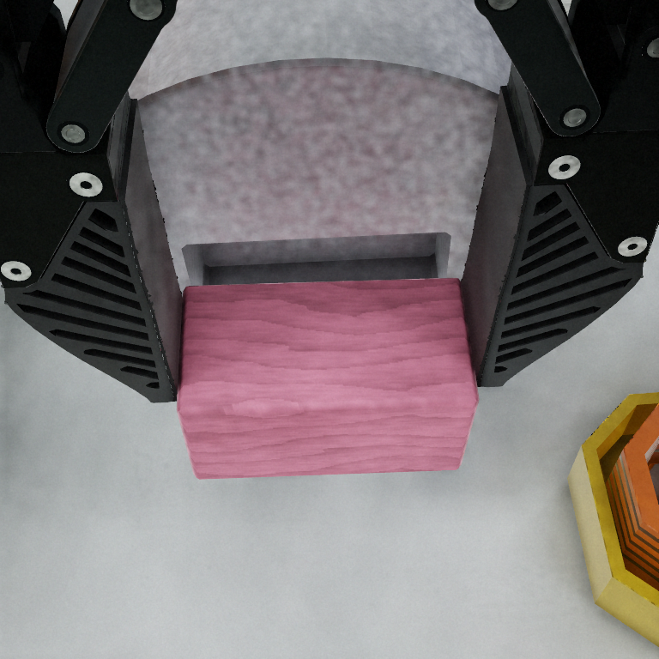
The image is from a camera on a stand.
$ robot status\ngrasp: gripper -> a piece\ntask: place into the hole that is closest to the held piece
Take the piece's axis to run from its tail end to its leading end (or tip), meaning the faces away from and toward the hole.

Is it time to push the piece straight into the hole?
No. Twist the piece 2° counterclockwise, as seen from its tail end. Shift the piece 0.6 mm left and 3.9 mm farther from the camera. Then push it straight in.
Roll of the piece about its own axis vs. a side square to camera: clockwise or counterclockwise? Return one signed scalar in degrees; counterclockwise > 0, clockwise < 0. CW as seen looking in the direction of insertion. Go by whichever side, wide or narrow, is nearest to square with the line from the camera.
-2
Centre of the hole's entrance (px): (318,282)
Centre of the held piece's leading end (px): (322,319)
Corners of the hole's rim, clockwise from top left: (180,244), (451,231), (441,315), (201,326)
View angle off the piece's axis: 55°
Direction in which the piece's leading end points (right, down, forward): [-0.04, -0.83, 0.56]
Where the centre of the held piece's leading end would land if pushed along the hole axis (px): (320,272)
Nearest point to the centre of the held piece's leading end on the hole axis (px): (320,328)
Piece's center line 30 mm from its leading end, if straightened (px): (326,429)
